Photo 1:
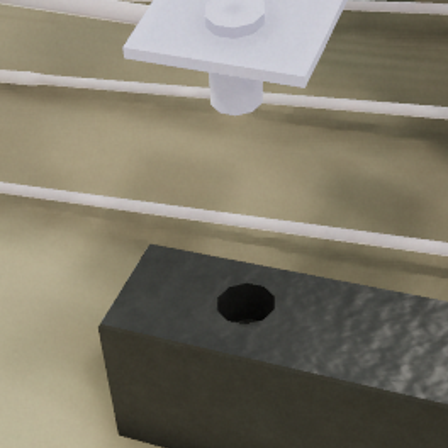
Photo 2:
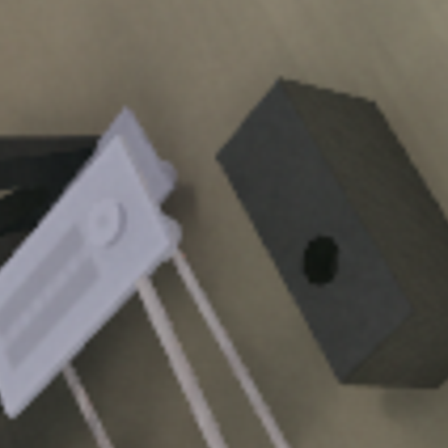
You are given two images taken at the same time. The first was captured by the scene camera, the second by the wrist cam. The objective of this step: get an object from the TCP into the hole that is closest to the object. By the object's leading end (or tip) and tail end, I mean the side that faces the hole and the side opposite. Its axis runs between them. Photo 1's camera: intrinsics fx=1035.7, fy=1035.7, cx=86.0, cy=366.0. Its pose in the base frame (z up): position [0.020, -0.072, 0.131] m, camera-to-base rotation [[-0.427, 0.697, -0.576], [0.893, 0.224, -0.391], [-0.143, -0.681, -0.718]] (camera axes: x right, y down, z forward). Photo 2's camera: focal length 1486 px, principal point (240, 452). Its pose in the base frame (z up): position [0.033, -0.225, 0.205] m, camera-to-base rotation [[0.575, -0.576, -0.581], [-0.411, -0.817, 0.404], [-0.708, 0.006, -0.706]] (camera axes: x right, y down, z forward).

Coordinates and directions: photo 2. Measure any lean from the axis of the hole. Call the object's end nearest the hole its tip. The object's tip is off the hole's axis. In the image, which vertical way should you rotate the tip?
Up
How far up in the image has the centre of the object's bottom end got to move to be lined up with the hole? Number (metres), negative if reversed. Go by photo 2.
-0.0003
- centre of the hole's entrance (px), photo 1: (245, 303)
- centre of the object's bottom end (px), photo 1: (236, 98)
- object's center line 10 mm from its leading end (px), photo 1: (235, 24)
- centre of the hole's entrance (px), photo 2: (321, 260)
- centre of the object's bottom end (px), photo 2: (165, 238)
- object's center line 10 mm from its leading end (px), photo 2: (113, 224)
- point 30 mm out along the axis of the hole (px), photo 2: (181, 243)
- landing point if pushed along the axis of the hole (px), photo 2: (321, 258)
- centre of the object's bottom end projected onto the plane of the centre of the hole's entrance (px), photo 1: (246, 305)
